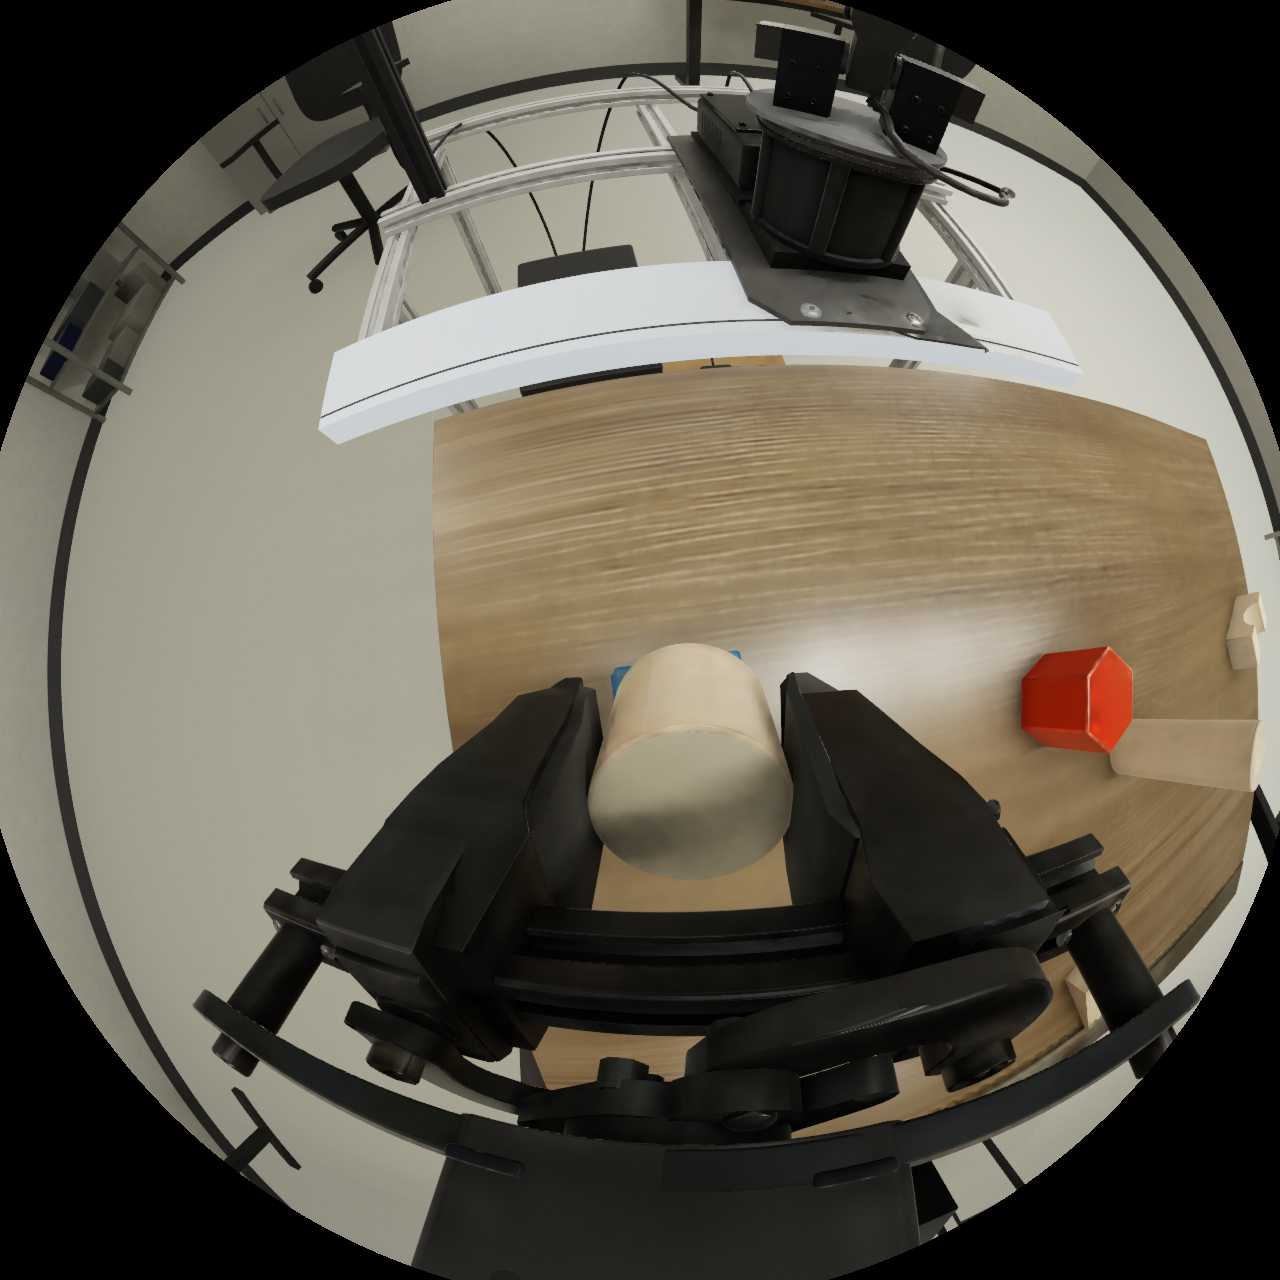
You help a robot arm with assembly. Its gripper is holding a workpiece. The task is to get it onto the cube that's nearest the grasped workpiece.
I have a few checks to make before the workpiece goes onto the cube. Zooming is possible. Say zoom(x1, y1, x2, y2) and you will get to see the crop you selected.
zoom(560, 590, 860, 890)
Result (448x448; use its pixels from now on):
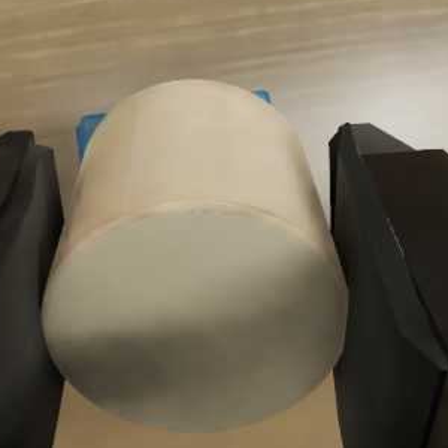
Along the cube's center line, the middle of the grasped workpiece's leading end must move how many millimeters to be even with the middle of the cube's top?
Hard to tell when looking along the axis: probably 4 to 15 mm. A look from the side would help.
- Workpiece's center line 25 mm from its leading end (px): (194, 309)
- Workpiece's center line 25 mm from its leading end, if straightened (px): (212, 200)
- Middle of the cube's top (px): (186, 196)
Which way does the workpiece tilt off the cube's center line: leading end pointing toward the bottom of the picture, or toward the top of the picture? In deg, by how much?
Up, 26°
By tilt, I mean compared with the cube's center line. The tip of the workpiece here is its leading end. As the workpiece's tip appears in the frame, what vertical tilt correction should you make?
Tip tilted down
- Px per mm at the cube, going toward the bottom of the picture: 6.8
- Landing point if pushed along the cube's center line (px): (189, 178)
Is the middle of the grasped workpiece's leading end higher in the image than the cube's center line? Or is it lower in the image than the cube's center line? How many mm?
Higher, 2.6 mm
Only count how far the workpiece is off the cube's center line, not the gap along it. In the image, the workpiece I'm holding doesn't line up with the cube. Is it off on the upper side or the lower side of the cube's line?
upper
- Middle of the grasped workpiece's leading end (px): (195, 184)
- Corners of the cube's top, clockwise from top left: (76, 114), (270, 88), (293, 274), (101, 301)
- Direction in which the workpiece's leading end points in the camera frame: [0.10, -0.35, 0.93]
